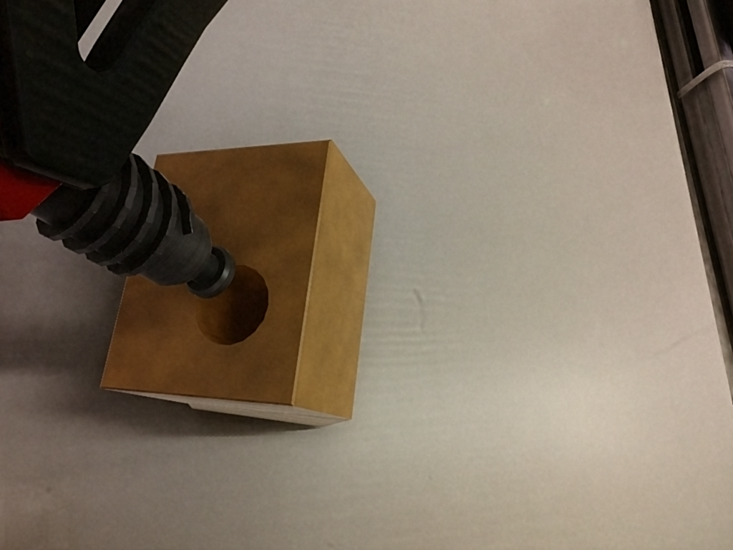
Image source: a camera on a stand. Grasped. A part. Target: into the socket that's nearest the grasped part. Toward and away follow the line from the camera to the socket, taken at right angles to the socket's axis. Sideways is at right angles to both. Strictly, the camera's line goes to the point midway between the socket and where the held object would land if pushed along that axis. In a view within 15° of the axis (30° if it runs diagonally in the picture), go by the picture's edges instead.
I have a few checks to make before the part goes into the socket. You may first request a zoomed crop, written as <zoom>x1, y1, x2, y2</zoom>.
<zoom>40, 90, 410, 460</zoom>
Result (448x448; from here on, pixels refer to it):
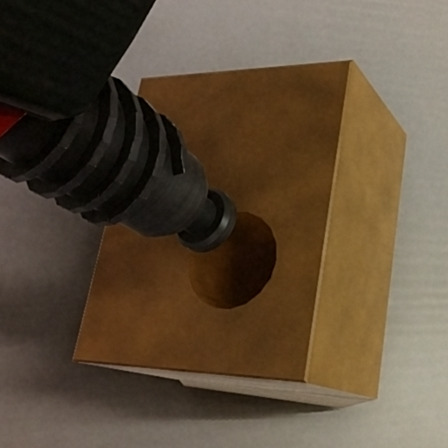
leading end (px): (211, 224)
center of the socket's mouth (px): (231, 259)
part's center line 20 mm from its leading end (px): (136, 174)
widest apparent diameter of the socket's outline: 101 px
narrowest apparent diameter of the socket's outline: 82 px
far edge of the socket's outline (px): (195, 240)
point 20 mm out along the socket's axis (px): (172, 230)
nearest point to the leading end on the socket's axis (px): (182, 235)
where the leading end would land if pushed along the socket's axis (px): (257, 249)
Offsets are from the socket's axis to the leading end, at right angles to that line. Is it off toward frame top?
Yes
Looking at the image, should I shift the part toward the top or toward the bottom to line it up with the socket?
Shift it toward the bottom of the image.
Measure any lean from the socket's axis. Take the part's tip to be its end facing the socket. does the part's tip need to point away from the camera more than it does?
yes
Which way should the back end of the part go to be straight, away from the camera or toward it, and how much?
Toward the camera, 6 degrees.
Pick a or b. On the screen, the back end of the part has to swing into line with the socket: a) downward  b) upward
a
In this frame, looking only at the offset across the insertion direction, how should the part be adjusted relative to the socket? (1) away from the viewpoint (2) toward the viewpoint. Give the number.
1
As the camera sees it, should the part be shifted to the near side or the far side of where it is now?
the far side
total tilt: 7 deg
